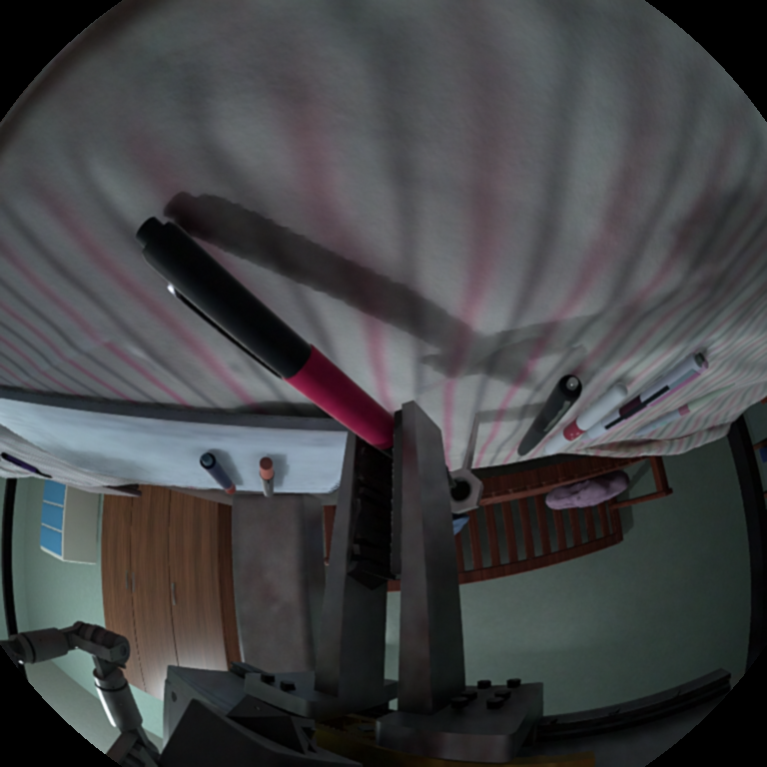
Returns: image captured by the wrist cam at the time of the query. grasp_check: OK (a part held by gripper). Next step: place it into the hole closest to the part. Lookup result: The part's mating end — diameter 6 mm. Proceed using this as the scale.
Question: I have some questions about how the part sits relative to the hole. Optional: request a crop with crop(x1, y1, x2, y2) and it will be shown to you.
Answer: crop(410, 440, 510, 540)
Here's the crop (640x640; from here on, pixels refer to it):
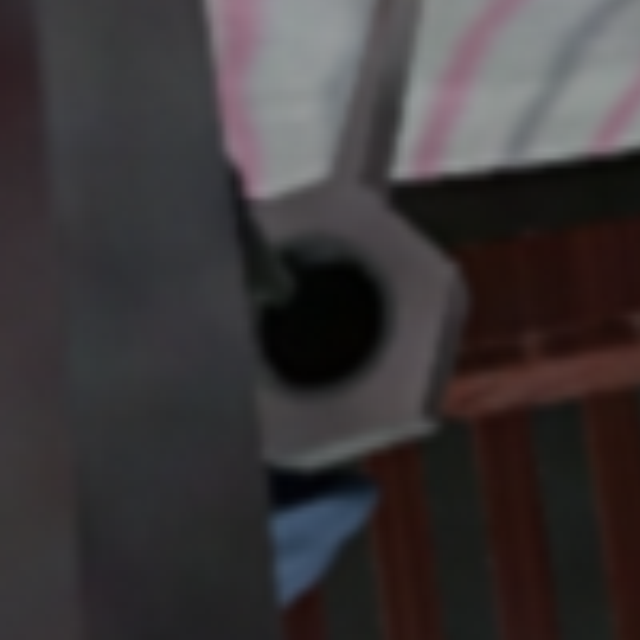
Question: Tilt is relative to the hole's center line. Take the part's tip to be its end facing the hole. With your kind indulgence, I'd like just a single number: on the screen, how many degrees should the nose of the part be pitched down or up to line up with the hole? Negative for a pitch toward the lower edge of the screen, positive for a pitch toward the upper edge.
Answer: +13°
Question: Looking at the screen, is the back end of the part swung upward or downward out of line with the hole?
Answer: upward
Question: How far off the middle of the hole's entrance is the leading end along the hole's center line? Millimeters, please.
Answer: Unclear from nearly end-on: about 13 to 30 mm. A side view would settle it.
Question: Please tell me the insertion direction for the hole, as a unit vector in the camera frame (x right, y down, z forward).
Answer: [0.34, 0.40, 0.85]
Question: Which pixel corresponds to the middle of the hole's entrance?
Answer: [311, 316]
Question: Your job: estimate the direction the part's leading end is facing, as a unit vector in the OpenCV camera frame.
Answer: [0.56, 0.54, 0.63]
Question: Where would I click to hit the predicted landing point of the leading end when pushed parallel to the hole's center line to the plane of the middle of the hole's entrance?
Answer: [310, 313]
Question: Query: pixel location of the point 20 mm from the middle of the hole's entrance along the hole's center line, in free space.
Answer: [276, 290]
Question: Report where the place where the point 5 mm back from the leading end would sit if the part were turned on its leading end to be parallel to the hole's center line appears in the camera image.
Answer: [270, 282]
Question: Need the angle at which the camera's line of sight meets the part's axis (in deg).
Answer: 29 deg
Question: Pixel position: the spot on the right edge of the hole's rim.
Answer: [384, 310]
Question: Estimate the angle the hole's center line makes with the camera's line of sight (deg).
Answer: 8 deg
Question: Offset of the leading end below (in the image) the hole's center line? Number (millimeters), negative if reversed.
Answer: 0
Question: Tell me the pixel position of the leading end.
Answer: [280, 290]
